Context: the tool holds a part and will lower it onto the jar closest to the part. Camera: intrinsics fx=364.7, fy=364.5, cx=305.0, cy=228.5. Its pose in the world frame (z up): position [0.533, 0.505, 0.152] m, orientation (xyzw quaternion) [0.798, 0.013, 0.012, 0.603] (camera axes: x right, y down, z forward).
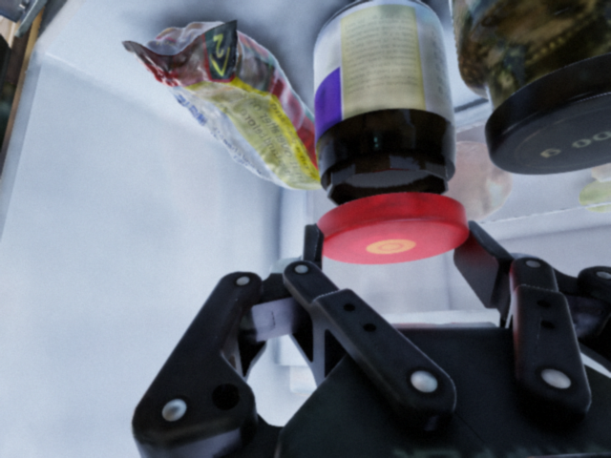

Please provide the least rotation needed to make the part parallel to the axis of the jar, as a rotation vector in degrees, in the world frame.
[4, -1, 0]
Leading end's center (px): [387, 223]
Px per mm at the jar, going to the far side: 0.7
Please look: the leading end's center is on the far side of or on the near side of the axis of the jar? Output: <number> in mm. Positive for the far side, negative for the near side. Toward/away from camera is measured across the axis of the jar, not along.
-11.1
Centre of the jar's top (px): [386, 193]
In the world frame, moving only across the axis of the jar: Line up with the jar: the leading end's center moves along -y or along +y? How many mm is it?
10.6 mm -y
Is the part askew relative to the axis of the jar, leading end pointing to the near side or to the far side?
Far side
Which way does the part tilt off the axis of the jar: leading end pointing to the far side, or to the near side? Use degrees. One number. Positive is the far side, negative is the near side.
4
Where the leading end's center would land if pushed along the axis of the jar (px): [385, 185]
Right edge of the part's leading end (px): [464, 215]
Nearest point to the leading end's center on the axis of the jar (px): [388, 229]
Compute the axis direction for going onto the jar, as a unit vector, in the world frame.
[0.00, 0.00, -1.00]
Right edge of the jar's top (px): [449, 188]
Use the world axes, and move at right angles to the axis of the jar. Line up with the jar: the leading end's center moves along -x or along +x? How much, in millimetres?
3.2 mm +x
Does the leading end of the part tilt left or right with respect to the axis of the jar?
Left
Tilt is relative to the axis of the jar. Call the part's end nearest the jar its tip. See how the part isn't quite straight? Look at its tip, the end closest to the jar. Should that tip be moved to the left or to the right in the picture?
Right
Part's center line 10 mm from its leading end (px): [390, 244]
